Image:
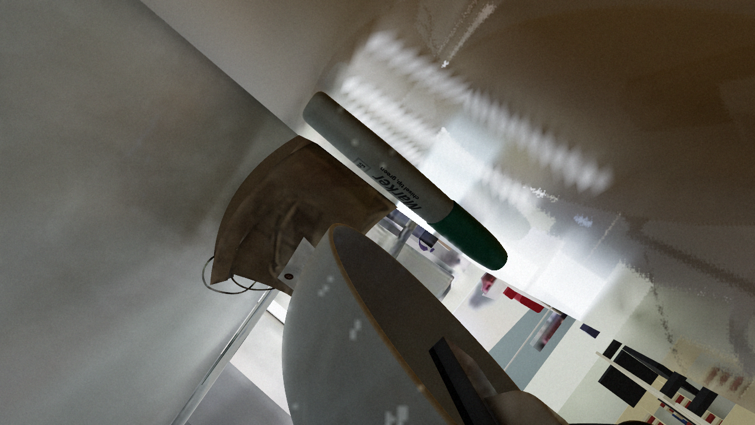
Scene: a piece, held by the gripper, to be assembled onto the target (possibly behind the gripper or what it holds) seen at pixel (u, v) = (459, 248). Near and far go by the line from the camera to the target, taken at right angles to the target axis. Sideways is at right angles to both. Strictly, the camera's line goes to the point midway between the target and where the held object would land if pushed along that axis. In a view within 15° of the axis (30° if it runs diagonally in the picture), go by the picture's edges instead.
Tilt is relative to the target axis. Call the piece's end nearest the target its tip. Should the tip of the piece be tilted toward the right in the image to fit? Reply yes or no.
no
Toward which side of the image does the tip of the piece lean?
Right
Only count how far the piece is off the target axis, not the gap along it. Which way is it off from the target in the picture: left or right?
Right
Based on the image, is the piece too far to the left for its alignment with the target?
No
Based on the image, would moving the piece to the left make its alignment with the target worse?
No
